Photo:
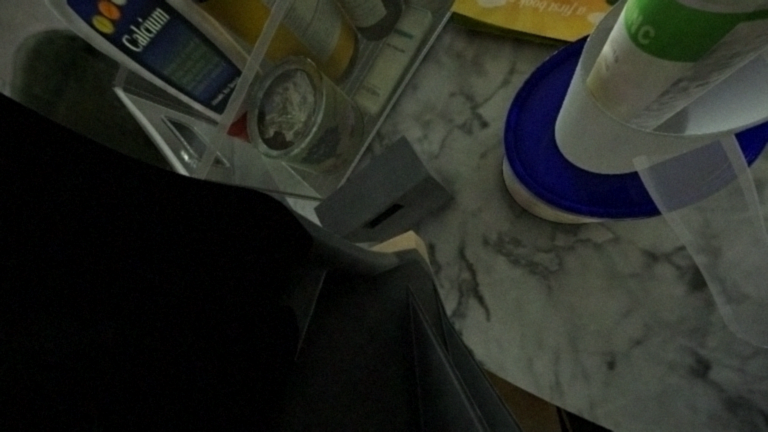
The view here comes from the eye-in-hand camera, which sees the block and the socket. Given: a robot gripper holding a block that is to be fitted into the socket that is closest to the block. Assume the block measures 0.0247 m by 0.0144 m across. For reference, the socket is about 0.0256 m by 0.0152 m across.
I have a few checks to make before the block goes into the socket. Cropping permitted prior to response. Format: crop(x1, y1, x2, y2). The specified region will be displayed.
crop(290, 150, 420, 280)
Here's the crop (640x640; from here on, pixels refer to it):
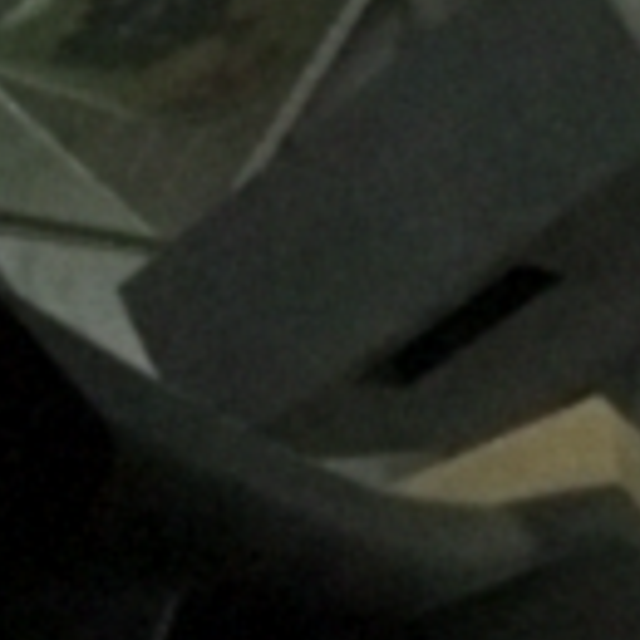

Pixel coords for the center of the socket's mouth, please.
(459, 329)

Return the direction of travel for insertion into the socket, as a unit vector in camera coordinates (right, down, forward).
[-0.48, -0.84, 0.27]

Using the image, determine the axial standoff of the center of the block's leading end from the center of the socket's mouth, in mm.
20.4 mm

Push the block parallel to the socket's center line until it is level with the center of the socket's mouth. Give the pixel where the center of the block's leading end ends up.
(427, 301)

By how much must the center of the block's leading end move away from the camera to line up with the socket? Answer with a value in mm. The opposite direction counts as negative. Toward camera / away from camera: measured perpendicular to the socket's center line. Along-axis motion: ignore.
+15.6

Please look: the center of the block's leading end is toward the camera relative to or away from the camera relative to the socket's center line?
toward

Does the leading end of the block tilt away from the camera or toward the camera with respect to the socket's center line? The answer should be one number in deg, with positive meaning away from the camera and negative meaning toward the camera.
+22.7

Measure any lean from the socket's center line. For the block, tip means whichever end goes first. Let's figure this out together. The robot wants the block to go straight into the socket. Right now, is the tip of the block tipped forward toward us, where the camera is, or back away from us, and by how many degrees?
Back away from us, 22.7 degrees.

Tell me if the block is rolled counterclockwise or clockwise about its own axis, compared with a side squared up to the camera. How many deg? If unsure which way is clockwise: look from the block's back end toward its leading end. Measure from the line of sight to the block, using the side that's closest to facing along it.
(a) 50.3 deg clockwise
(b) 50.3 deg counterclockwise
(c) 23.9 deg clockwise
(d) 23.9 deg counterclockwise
d
